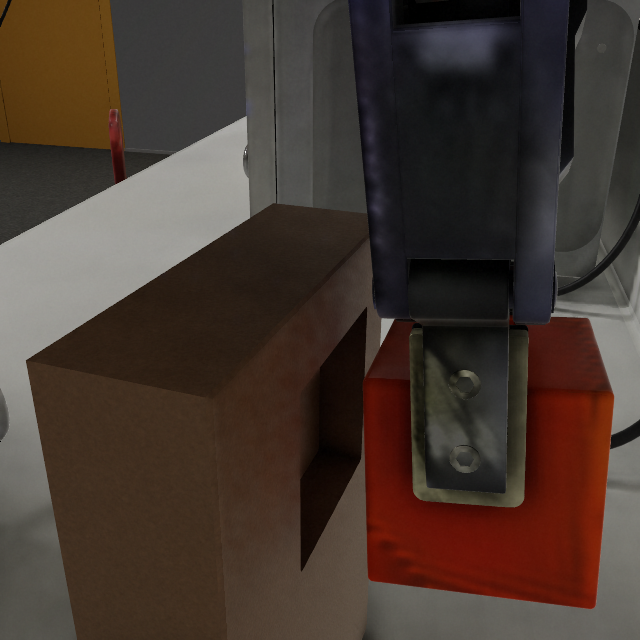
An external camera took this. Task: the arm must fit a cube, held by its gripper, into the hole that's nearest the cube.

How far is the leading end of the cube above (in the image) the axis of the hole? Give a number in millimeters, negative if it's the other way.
2

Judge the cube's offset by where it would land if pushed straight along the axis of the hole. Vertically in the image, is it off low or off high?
High

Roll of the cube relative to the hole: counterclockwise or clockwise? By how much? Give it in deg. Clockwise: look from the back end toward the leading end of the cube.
Clockwise, 6.0°

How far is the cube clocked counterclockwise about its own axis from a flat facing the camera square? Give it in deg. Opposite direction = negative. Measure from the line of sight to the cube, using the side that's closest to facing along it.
27.1

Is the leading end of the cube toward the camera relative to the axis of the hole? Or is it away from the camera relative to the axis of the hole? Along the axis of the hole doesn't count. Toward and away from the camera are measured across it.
Toward

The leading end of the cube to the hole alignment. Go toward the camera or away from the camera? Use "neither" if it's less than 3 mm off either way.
Away

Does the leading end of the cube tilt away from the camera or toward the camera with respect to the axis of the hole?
Toward

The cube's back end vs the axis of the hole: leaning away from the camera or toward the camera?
Away

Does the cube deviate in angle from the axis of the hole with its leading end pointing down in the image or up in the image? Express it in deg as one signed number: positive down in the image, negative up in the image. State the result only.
7.2

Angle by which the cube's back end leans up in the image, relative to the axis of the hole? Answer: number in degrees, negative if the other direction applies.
7.2

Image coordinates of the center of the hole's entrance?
[335, 431]

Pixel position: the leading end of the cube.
[383, 435]

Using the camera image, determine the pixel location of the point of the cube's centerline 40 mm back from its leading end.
[551, 448]

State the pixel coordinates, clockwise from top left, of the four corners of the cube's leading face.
[396, 310], [398, 474], [366, 583], [361, 379]

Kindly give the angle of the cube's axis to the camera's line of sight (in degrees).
81.1°

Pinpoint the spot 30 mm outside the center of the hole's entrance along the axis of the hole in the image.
[445, 455]

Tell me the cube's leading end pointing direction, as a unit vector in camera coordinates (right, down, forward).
[-0.97, -0.04, 0.25]

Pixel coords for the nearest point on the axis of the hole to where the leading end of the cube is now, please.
[391, 443]

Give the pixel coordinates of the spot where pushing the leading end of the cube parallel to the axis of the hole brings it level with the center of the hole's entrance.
[324, 423]

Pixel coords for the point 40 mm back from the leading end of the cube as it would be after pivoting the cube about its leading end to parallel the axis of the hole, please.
[550, 469]

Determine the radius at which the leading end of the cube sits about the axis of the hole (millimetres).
13 mm

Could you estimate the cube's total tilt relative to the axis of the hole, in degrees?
7.6°
